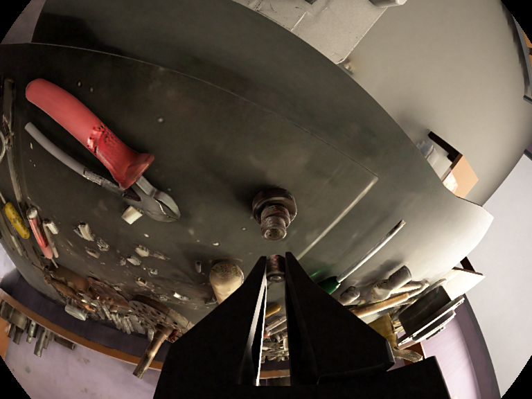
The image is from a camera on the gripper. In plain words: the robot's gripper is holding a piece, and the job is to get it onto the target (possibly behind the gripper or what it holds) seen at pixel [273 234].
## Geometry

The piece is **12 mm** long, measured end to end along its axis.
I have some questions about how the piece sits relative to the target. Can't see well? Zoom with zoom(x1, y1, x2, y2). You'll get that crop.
zoom(210, 190, 310, 290)
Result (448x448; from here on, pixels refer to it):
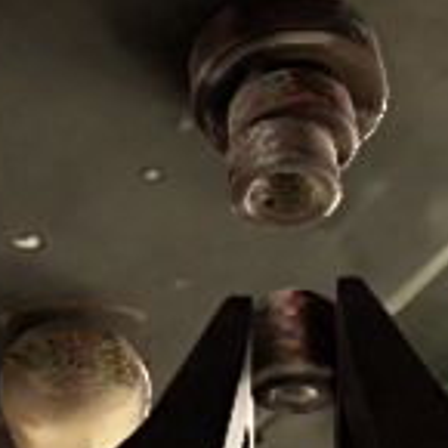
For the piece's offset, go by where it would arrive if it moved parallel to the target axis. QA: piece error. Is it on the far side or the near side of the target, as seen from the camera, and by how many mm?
Near side, 1.9 mm
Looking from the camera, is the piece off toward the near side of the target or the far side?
Near side
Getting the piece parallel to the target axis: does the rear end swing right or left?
Right
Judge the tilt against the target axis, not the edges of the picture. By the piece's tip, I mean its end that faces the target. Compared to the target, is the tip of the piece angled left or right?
Right.
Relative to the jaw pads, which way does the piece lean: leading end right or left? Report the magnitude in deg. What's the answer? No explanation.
0 degrees
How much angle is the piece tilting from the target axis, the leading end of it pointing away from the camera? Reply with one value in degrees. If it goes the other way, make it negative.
-1
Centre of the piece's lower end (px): [294, 310]
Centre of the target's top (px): [285, 199]
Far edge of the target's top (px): [289, 234]
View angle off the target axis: 50 degrees
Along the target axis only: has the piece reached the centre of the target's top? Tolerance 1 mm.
No
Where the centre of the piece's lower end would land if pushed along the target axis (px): [279, 191]
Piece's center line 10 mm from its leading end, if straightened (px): [302, 378]
